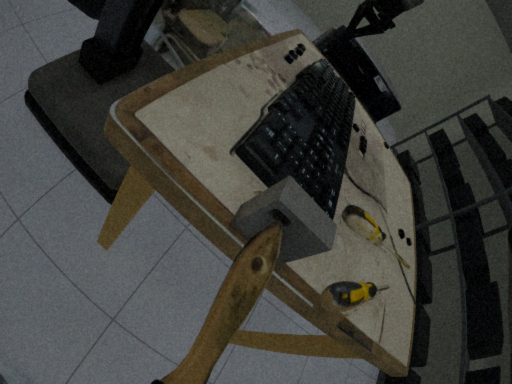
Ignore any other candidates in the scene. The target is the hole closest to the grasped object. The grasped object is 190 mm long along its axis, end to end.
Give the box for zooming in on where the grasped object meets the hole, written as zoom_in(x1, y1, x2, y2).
zoom_in(210, 170, 330, 290)
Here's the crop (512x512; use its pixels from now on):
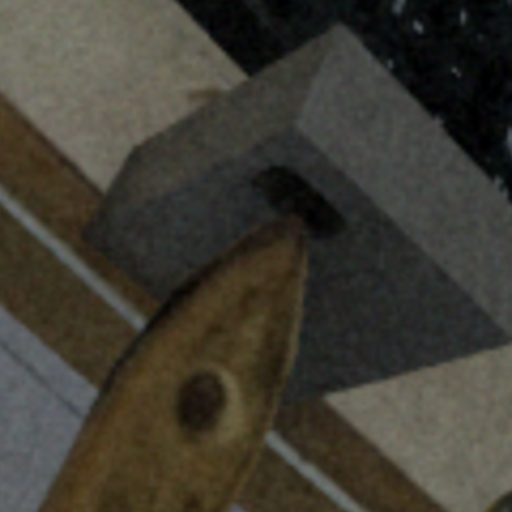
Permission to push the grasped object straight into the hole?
Not yet. Swing the grasped object's back end 2.6° to the right and 3.3° toward the viewer, pivoting on its leading end. Shift the grasped object 10.2 mm away from the viewer. Then push it straight in.
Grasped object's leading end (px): [291, 221]
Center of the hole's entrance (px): [298, 204]
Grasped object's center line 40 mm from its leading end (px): [169, 455]
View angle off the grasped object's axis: 55.1°
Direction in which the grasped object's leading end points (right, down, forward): [0.42, -0.66, 0.62]
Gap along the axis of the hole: 11.7 mm
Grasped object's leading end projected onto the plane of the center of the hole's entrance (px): [315, 164]
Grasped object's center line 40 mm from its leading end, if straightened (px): [186, 455]
